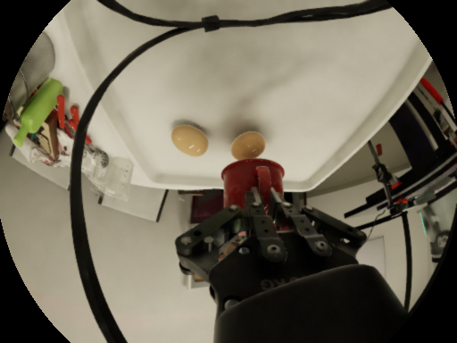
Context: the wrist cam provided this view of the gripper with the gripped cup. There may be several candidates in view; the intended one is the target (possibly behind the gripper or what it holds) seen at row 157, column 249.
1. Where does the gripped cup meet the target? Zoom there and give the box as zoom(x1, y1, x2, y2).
zoom(200, 130, 300, 230)
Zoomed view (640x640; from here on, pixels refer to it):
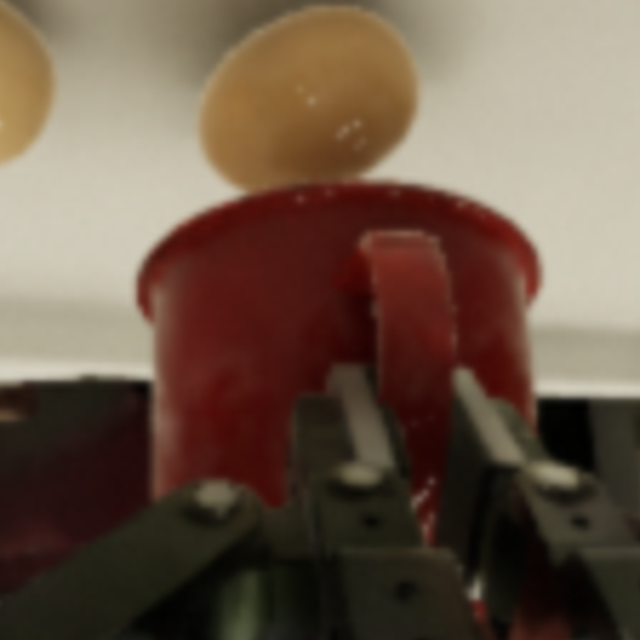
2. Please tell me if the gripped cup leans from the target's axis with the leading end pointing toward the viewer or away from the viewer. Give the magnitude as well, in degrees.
1° away
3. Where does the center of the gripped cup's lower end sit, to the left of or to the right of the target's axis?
Right
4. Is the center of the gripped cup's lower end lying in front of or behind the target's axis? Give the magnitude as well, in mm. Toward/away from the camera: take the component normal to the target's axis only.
Can't tell exactly from this view: probably between 7.0 mm in front and 4.0 mm behind. A closer look or another angle would help.
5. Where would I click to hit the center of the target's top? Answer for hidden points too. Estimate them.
(318, 174)
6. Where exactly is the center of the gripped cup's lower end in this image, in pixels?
(337, 284)
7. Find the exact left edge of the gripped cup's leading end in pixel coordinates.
(140, 294)
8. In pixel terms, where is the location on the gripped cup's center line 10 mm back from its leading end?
(339, 324)
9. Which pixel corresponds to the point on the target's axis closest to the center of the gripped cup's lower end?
(324, 281)
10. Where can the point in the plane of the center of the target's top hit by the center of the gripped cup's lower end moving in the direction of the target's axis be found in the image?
(331, 178)
